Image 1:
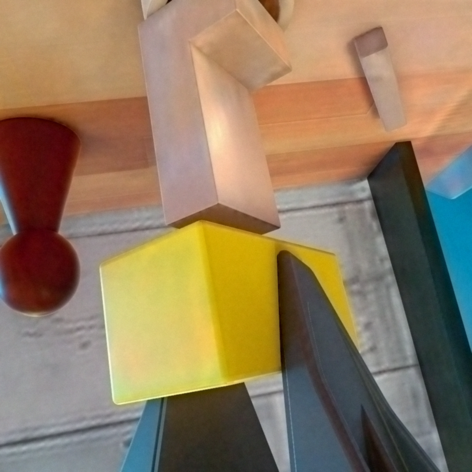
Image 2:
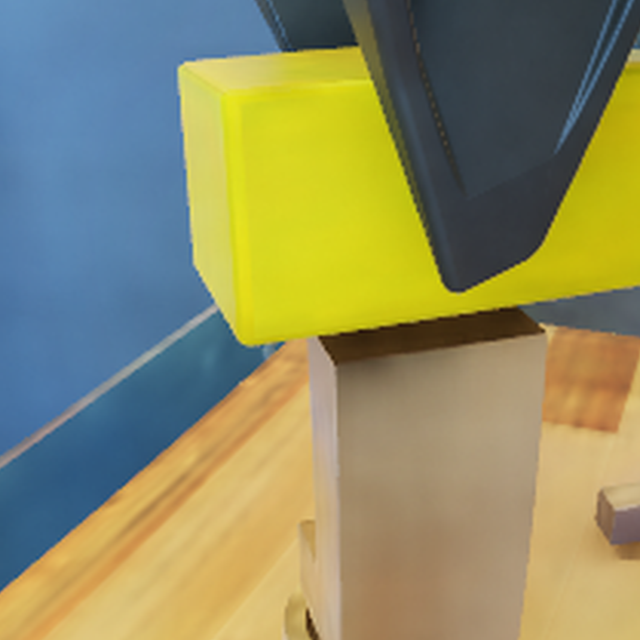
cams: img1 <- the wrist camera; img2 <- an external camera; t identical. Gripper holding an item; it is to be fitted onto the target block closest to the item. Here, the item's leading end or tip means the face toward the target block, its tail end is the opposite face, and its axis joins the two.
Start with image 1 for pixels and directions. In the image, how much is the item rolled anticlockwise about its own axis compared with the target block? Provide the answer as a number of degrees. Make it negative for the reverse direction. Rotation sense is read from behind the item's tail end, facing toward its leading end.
2
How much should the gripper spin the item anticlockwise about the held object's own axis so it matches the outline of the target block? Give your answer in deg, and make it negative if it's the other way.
-2
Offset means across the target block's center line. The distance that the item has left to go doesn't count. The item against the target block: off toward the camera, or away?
away
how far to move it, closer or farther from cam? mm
closer, 1.5 mm
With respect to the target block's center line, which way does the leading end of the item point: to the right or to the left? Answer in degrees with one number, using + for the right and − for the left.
0
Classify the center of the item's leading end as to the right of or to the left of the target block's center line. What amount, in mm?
0.1 mm left
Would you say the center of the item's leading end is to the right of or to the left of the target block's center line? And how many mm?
0.1 mm left
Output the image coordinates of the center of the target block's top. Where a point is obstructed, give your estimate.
(229, 227)
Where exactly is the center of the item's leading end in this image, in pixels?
(234, 257)
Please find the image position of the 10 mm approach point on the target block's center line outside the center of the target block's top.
(236, 266)
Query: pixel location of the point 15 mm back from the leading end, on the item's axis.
(245, 318)
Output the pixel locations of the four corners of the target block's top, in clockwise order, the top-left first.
(165, 226), (220, 203), (284, 227), (236, 245)
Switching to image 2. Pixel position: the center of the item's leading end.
(437, 273)
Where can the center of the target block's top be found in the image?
(426, 324)
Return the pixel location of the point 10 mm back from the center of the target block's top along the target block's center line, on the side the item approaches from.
(425, 253)
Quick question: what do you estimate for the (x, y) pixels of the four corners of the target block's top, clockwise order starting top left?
(305, 318), (501, 289), (550, 330), (335, 364)
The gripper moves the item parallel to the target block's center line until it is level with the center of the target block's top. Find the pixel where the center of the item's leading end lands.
(437, 325)
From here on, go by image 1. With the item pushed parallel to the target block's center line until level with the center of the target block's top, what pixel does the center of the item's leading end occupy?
(229, 229)
